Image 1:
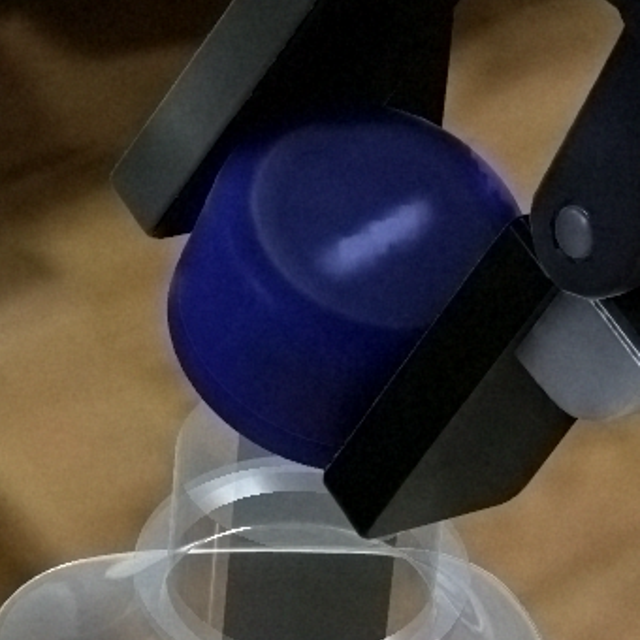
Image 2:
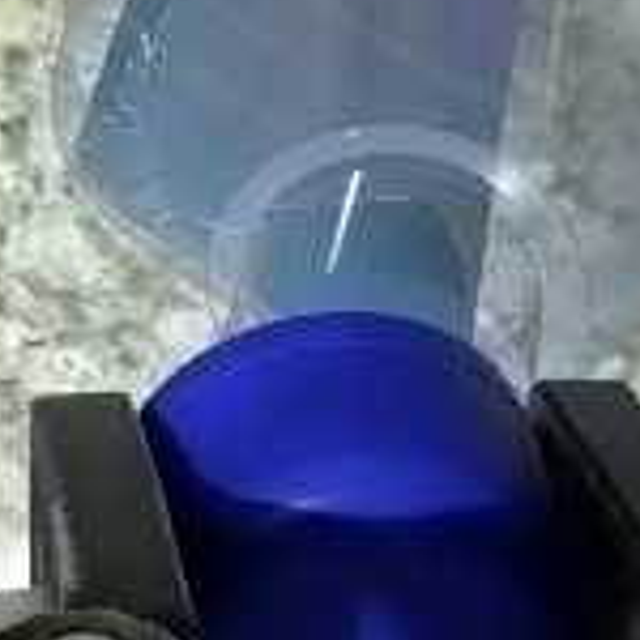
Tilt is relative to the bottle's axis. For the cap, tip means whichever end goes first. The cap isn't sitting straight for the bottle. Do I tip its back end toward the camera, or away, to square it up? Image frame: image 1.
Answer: Away

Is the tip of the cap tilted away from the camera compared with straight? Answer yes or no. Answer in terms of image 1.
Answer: yes

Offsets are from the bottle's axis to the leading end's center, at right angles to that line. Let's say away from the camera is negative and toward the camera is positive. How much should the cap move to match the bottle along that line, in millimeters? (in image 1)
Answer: +3 mm

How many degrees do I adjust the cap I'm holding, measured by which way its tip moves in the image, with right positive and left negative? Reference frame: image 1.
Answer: 12°

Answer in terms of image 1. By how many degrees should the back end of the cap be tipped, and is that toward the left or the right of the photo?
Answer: 12°, toward the left.

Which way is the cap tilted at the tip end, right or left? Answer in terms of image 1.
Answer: Left
